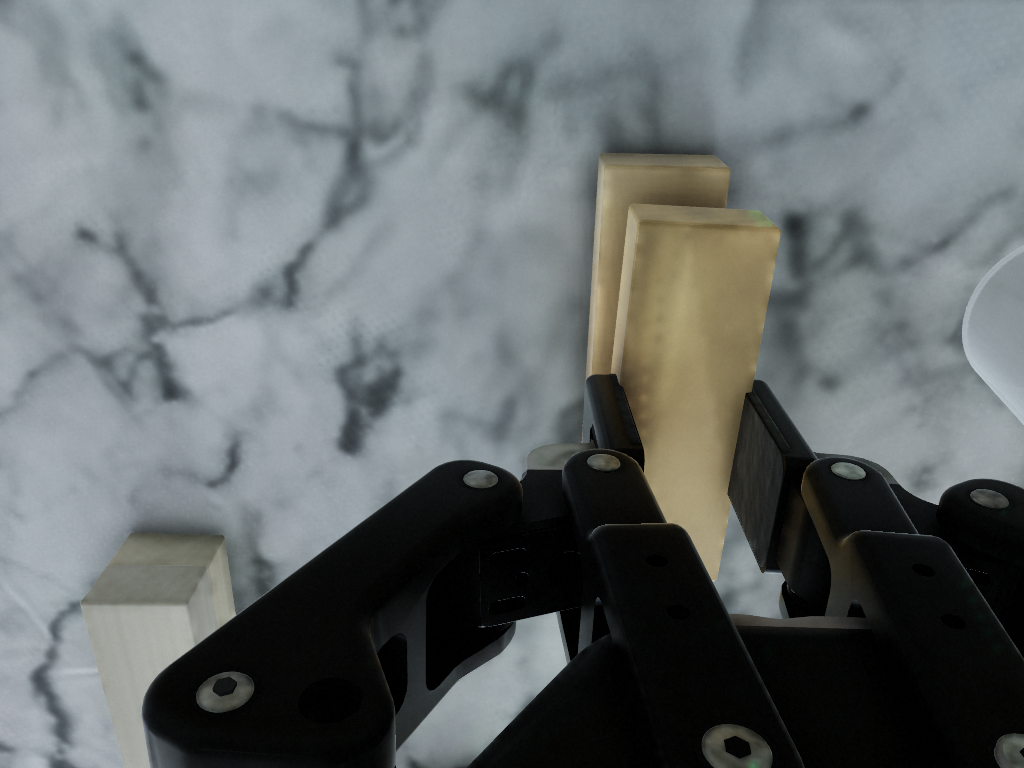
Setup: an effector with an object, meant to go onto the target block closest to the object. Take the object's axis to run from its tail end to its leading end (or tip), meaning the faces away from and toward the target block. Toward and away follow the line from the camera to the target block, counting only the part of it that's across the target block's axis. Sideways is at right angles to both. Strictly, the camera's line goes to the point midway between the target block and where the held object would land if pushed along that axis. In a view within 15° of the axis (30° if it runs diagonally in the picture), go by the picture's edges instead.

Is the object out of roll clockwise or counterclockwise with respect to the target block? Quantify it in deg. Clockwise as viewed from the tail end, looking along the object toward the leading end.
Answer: clockwise, 2°
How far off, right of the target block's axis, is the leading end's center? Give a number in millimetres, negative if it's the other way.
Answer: 0.2
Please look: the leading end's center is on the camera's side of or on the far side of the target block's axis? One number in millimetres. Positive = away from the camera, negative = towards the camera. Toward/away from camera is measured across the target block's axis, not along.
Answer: 5.7
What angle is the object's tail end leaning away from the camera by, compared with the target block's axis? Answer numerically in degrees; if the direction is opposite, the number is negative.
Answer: -1
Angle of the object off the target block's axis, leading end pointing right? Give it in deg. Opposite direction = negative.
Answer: -1
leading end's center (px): (669, 387)
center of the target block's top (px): (652, 343)
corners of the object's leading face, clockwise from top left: (628, 202), (760, 209), (703, 542), (592, 537)
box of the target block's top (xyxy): [583, 163, 734, 494]
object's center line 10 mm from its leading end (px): (677, 408)
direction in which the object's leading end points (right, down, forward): [0.01, -0.41, 0.91]
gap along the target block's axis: 11.0 mm
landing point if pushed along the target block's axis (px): (661, 365)
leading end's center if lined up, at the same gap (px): (659, 363)
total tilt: 1°
